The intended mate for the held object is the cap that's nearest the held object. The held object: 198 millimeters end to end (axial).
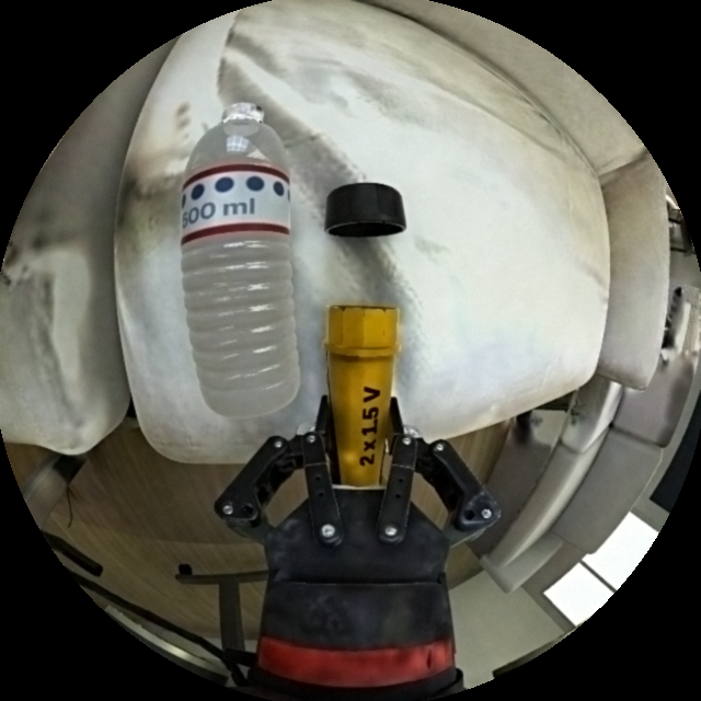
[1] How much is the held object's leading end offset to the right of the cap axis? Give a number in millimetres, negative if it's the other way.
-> -3.5
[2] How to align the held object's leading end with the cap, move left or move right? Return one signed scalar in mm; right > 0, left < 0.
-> 3.5
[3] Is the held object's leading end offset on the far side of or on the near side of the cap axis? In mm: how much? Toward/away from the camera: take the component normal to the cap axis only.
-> Unclear from this view: somewhere between 16.0 mm to the near side and 1.0 mm to the near side. I'd look again from closer, or from another side.
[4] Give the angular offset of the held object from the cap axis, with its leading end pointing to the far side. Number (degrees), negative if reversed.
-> 3.9
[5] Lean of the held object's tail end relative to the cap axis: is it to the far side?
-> no
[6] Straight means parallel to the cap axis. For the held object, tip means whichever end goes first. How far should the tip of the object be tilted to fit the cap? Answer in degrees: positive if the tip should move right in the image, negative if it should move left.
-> -4.0°
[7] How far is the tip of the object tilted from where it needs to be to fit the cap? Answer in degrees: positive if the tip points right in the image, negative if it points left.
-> +4.0°
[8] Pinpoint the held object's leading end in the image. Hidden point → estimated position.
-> [363, 307]
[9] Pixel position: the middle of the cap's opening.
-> [365, 230]
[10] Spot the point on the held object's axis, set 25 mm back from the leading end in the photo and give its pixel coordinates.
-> [361, 346]
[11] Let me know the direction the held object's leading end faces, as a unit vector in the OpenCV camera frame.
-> [0.03, -0.98, -0.21]
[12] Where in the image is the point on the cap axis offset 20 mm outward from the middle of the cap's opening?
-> [366, 261]
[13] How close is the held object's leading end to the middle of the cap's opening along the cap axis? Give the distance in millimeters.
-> 49.0 mm
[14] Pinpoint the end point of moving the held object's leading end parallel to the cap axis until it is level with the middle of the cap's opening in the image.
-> [359, 229]
